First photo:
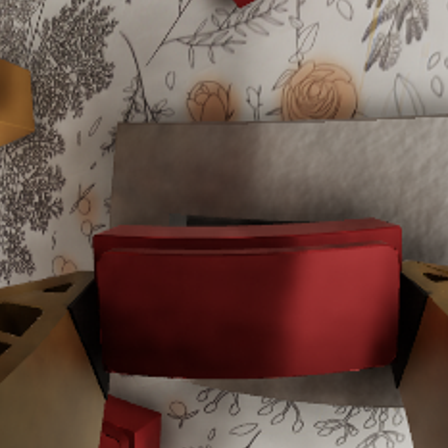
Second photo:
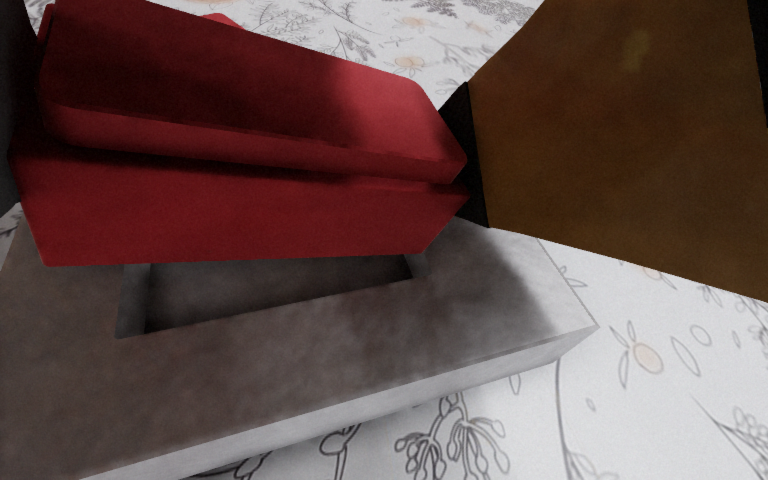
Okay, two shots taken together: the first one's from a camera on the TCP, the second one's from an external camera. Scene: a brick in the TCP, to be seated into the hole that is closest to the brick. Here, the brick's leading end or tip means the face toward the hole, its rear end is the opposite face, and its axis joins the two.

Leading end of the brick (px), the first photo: (248, 288)
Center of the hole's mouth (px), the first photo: (270, 278)
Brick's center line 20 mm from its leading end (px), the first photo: (249, 313)
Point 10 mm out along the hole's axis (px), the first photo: (259, 284)
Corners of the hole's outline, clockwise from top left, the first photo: (168, 213), (391, 221), (385, 340), (164, 316)
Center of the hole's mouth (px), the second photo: (281, 242)
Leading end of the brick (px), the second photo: (268, 193)
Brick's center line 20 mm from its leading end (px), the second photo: (295, 109)
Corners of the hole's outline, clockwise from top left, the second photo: (132, 211), (390, 179), (433, 274), (113, 340)
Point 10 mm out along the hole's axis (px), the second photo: (276, 214)
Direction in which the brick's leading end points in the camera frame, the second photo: [-0.43, 0.60, 0.67]
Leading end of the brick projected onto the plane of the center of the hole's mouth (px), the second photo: (277, 243)
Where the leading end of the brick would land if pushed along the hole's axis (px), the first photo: (267, 277)
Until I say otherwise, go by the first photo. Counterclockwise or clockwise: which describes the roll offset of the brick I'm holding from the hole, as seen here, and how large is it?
Counterclockwise, 4°.
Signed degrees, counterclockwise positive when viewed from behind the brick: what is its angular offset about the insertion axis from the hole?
+4
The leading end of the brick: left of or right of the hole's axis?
Left
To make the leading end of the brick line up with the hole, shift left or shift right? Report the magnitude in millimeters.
Right, 1 mm
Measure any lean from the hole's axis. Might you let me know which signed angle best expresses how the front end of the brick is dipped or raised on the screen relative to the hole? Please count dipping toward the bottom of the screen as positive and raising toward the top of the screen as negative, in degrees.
-4°
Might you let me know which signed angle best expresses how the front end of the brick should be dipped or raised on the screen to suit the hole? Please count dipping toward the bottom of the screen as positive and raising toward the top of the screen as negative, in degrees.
+4°
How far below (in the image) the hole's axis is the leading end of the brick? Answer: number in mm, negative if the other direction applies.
0
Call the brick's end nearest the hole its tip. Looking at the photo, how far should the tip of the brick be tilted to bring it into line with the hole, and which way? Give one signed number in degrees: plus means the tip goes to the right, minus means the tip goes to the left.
19°
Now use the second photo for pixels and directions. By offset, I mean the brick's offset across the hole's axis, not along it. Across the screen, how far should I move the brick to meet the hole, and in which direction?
1 mm to the right
